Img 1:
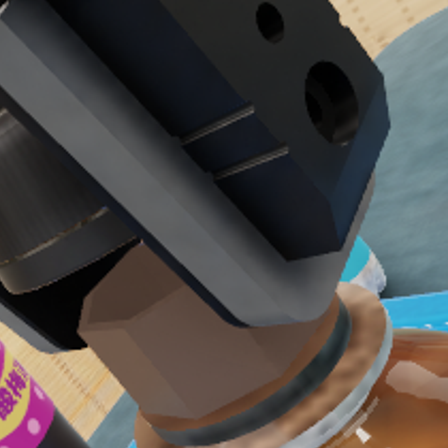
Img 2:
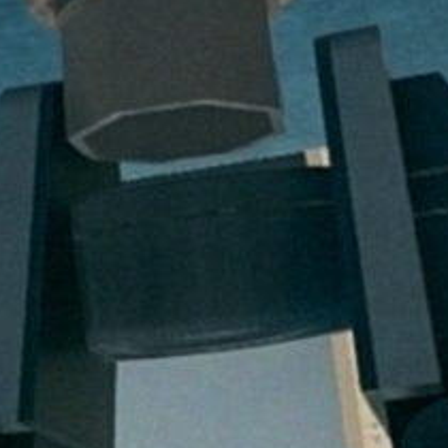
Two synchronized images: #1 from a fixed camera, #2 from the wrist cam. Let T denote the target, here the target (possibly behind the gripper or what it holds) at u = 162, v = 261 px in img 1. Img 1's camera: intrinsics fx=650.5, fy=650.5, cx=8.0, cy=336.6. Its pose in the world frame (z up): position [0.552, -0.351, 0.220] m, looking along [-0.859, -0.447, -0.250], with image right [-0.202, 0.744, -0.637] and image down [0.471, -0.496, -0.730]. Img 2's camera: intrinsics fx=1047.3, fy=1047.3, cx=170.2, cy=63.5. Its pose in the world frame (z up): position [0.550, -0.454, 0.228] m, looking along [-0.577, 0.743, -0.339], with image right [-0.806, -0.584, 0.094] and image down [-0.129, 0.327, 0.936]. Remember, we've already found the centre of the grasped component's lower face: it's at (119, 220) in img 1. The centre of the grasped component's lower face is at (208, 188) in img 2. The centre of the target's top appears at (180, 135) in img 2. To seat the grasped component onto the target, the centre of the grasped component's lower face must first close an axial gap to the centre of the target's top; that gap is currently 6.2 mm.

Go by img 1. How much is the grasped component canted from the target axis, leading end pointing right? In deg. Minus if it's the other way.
-6
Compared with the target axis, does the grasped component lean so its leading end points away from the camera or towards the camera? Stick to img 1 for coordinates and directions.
Towards
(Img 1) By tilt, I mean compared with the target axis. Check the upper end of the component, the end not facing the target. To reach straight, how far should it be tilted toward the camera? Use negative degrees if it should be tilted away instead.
4°
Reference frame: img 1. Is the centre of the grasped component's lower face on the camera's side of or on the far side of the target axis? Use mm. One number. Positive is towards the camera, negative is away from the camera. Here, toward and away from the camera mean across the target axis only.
-2.3
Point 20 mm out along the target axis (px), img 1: (51, 116)
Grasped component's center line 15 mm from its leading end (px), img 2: (227, 331)
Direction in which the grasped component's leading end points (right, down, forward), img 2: [-0.12, -0.97, 0.21]
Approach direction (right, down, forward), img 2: [-0.09, -0.94, 0.34]
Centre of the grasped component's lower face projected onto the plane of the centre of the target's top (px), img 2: (202, 133)
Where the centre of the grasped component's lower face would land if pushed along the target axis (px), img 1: (151, 261)
